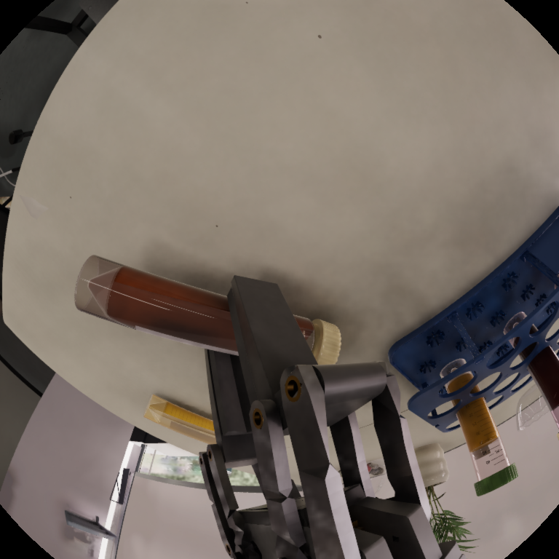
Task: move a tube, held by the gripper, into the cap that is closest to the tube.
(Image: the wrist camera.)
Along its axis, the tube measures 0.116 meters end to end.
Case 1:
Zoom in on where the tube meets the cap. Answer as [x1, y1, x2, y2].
[50, 240, 340, 530]
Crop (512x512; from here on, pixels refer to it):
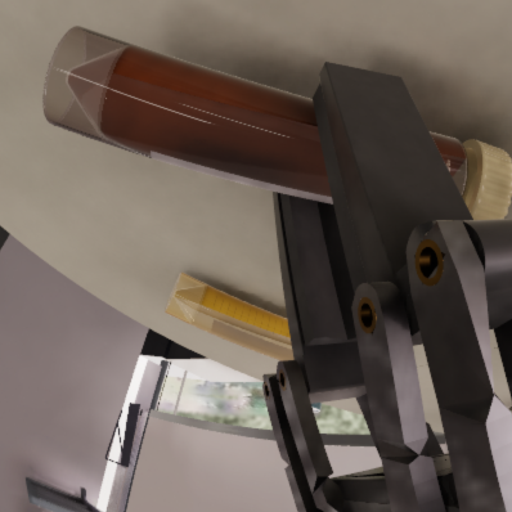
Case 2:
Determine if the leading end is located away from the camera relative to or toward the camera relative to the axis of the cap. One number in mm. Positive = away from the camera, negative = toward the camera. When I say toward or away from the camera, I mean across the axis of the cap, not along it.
0.4
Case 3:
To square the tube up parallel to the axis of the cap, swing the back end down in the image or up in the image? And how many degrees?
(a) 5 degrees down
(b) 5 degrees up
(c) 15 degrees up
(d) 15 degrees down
b
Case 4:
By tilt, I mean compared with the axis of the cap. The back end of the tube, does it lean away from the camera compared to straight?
No
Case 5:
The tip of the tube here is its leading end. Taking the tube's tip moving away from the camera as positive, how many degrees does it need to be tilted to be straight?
-11°
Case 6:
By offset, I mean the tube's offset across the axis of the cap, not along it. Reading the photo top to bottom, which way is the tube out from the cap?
Toward the top
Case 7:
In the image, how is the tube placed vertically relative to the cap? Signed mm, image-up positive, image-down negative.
+1.8 mm
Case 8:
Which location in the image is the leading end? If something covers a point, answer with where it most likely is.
x=443, y=179
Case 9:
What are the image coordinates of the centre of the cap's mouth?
x=455, y=189
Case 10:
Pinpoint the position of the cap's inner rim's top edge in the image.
x=469, y=147
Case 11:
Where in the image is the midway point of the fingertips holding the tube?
x=331, y=138
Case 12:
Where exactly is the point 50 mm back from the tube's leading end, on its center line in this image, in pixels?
x=288, y=144
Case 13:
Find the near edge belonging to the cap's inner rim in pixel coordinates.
x=473, y=195
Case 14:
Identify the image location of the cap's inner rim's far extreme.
x=441, y=184
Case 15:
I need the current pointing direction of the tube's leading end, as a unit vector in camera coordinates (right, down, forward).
[0.88, 0.29, 0.38]
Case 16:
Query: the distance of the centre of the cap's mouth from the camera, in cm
14.1 cm
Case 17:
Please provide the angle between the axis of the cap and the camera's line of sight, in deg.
68 degrees
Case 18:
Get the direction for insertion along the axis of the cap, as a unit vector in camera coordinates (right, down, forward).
[0.92, 0.35, 0.18]
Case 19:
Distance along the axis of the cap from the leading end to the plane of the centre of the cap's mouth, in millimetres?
4.9 mm
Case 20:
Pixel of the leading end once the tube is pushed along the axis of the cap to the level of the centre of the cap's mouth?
x=457, y=184
